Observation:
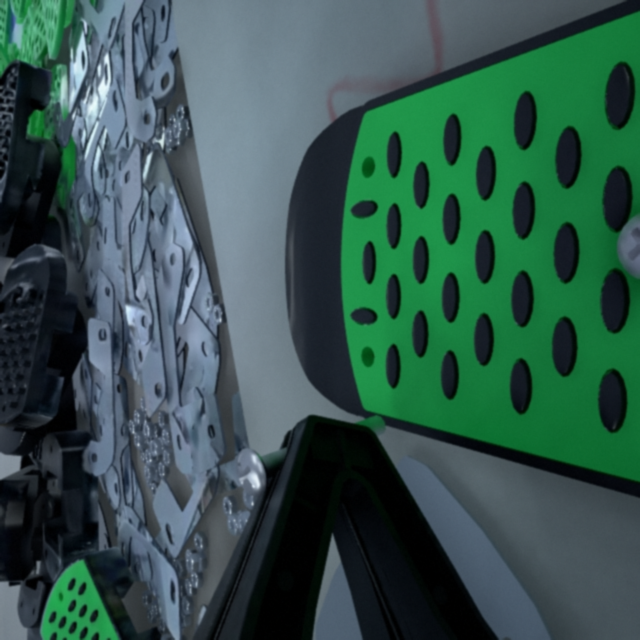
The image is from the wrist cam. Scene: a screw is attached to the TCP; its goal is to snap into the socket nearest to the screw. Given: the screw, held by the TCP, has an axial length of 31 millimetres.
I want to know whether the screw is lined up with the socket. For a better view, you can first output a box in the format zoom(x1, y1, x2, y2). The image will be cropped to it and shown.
zoom(170, 270, 480, 580)
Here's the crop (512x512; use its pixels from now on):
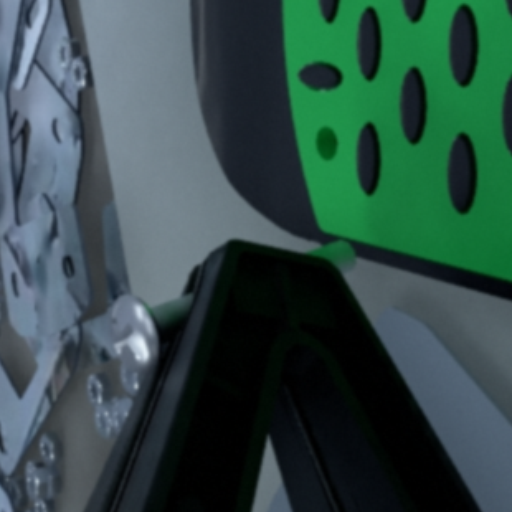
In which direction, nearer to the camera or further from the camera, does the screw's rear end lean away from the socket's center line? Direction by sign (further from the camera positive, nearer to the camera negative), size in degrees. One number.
-5
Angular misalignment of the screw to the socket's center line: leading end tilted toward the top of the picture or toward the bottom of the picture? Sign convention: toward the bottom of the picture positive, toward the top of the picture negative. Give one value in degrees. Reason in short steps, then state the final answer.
Leading end at (344, 256)
30 mm back along its center line: (130, 336)
If it were straight, that would be at (110, 293)
The difference has a component of 42.5 px toward the bottom of the picture
At about 10.34 px/mm, that's 42.5 / 10.34 = 4.1 mm
Its rear end leans asin(4.1 / 30) = 8° that way, so its leading end points toward the top of the picture
Answer: -8
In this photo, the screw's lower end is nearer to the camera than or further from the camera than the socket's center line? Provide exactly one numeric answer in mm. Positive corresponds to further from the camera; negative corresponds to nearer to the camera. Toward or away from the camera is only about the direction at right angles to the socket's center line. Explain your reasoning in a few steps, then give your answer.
Leading end at (344, 256), socket at (326, 143)
Gap along the axis ≈ 4.5 mm
Pushed straight in, it lands at (373, 251)
Its miss has a component of 32.6 px nearer to the camera
Scale that way ≈ 5.22 px/mm
Offset = 32.6 / 5.22 = 6.2 mm
Answer: -6.2
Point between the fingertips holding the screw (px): (252, 286)
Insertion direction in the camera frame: [0.83, -0.03, 0.56]
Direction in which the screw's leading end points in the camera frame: [0.75, -0.15, 0.64]
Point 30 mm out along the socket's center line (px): (109, 161)
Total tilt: 9 degrees
